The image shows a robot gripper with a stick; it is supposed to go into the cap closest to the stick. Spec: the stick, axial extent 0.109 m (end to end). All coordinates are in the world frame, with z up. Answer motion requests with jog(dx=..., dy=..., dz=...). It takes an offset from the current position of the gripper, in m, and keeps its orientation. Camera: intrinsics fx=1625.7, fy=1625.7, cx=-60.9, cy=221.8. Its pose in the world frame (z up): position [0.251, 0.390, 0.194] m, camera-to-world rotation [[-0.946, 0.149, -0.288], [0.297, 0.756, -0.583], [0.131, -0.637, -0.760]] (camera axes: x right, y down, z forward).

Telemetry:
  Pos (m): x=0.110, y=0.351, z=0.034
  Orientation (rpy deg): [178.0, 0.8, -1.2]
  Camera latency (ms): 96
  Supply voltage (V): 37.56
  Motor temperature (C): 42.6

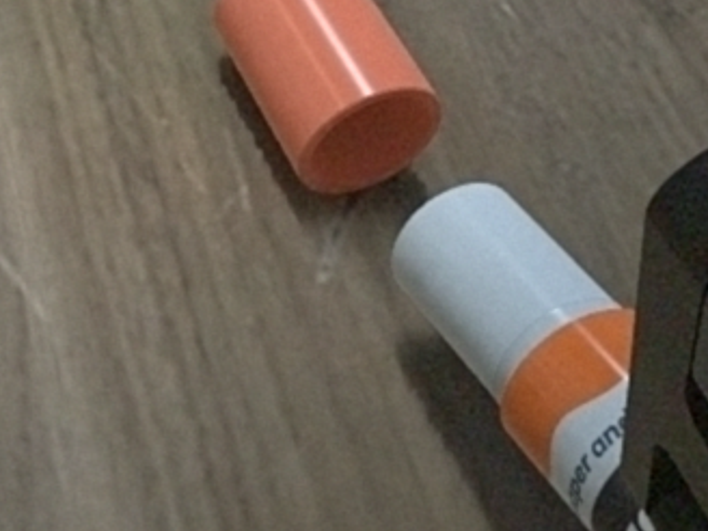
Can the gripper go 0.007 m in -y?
jog(dx=0.000, dy=-0.007, dz=0.000)
